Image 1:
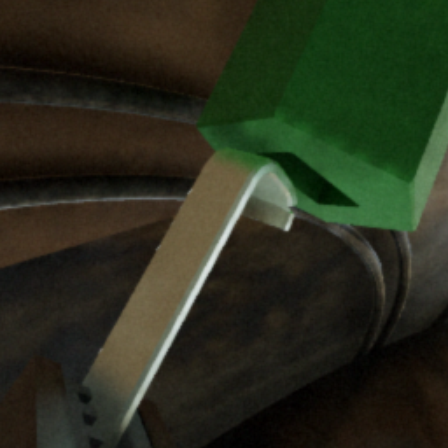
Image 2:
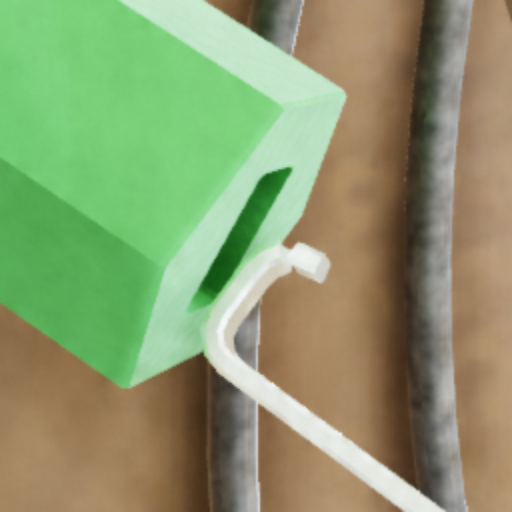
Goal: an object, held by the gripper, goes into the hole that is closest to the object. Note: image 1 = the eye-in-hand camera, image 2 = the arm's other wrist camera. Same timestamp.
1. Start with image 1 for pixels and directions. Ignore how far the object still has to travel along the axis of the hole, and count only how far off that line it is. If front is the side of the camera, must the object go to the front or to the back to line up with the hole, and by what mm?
To the back, 1 mm.
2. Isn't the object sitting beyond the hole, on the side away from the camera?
No
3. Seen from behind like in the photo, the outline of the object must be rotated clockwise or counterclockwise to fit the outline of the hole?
counterclockwise
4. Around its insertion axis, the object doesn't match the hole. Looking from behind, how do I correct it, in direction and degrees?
Counter-clockwise by 21.2°
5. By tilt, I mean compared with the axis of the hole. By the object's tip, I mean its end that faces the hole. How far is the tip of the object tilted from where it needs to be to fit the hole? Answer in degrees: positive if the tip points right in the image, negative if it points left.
+3.4°
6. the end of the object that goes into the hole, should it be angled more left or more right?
left
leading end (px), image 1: x=264, y=167
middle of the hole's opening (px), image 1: x=306, y=180
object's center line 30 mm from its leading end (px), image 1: x=164, y=355
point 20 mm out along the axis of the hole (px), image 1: x=251, y=306
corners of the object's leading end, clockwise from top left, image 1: x=223, y=139, x=272, y=151, x=303, y=193, x=259, y=180
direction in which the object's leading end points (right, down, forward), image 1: [0.46, -0.87, 0.19]
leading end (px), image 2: x=232, y=286
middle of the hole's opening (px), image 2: x=239, y=239
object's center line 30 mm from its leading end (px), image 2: x=483, y=470
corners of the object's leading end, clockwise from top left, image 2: x=264, y=230, x=274, y=242, x=202, y=340, x=188, y=332
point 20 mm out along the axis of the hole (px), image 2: x=413, y=356
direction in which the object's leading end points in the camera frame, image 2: [-0.79, -0.58, 0.18]
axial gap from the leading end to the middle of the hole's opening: 1 mm
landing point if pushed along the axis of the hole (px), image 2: x=225, y=281
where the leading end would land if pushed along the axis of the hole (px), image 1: x=267, y=162
